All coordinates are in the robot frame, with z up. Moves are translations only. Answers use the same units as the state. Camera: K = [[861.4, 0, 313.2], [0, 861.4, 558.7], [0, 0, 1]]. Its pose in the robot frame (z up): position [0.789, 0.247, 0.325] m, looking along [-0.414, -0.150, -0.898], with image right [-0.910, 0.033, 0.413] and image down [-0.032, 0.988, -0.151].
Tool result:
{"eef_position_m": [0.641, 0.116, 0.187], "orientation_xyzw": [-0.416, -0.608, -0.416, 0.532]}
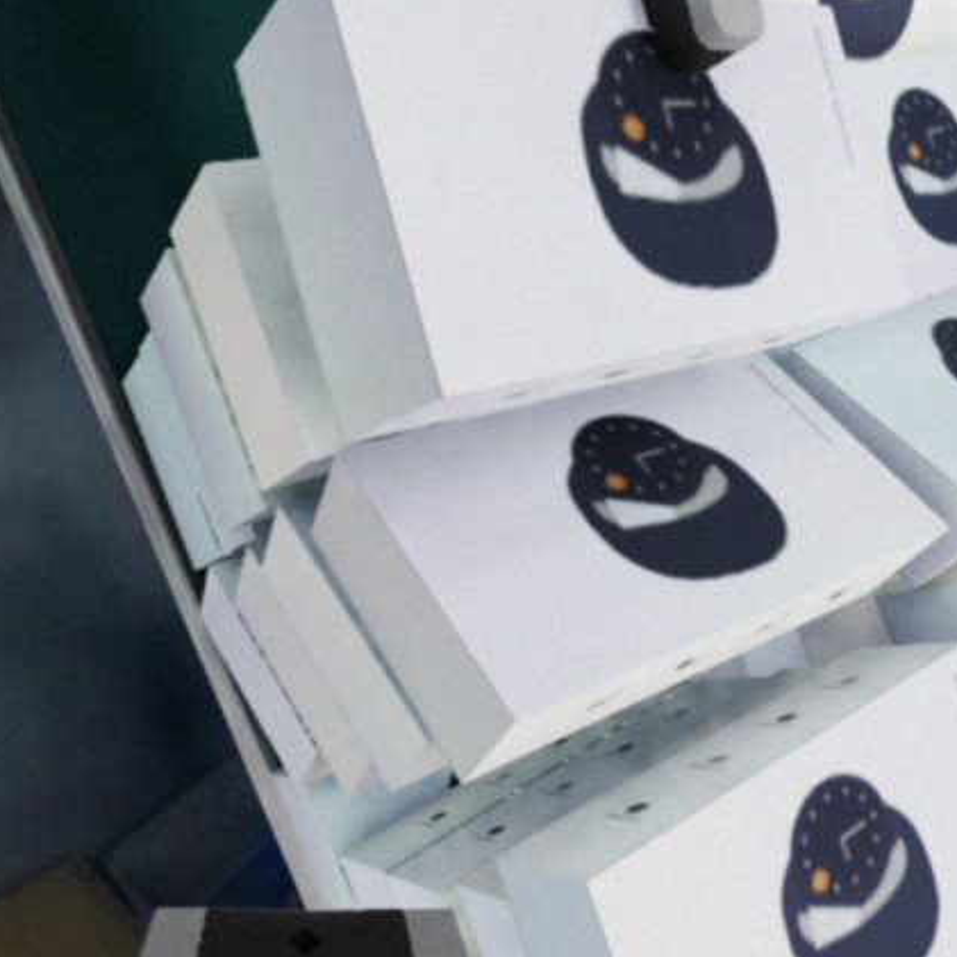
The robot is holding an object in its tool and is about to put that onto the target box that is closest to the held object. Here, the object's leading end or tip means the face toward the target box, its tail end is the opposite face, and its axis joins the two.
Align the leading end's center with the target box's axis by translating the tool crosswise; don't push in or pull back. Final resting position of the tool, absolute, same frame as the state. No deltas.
[0.633, 0.107, 0.187]
